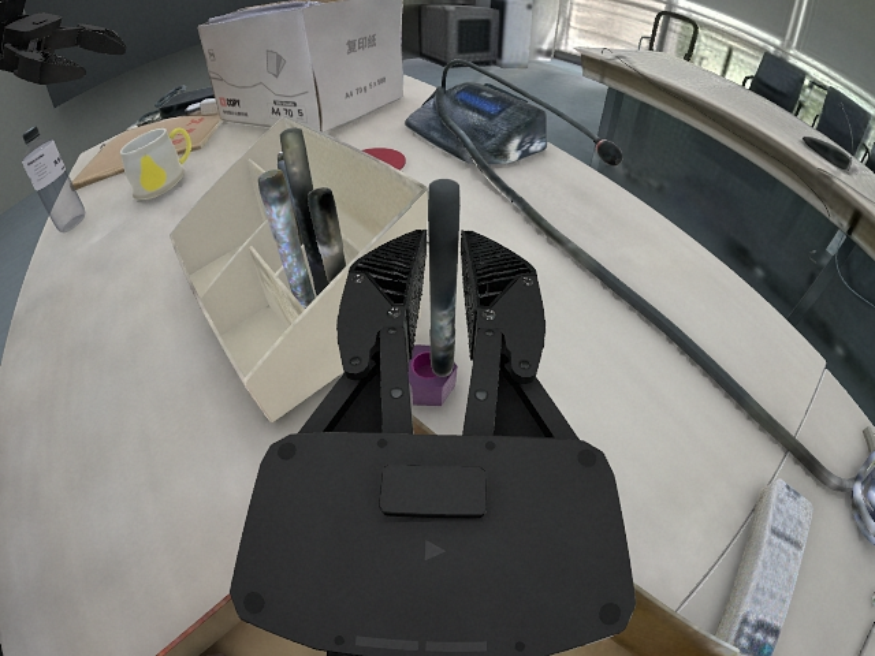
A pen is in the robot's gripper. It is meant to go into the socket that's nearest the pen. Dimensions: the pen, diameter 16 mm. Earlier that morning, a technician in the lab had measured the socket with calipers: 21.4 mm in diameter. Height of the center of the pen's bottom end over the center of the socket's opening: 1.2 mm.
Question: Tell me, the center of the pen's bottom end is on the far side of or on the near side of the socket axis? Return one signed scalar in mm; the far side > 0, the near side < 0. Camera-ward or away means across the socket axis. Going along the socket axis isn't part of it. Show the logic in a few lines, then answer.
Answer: Lower end at (442, 369), socket at (428, 365)
Gap along the axis ≈ 1.2 mm
Pushed straight in, it lands at (442, 370)
Its miss has a component of 4.7 px to the near side
Scale that way ≈ 1.18 px/mm
Offset = 4.7 / 1.18 = 4.0 mm
=> -4.0
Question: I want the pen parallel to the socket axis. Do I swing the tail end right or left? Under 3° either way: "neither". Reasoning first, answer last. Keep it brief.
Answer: Lower end at (442, 369)
50 mm back along its center line: (442, 322)
If it were straight, that would be at (444, 322)
The difference has a component of 1.7 px left
At about 1.68 px/mm, that's 1.7 / 1.68 = 1.0 mm
Its tail end leans asin(1.0 / 50) = 1° that way, so its lower end points right
=> neither
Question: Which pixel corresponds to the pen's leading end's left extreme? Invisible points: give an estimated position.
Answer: (431, 369)
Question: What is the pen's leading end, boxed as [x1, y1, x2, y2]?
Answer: [432, 360, 452, 377]
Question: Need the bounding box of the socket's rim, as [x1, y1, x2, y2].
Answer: [413, 353, 443, 377]
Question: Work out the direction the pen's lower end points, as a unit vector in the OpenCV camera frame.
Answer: [0.00, 0.64, 0.77]
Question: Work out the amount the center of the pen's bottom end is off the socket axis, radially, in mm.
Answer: 10.8 mm
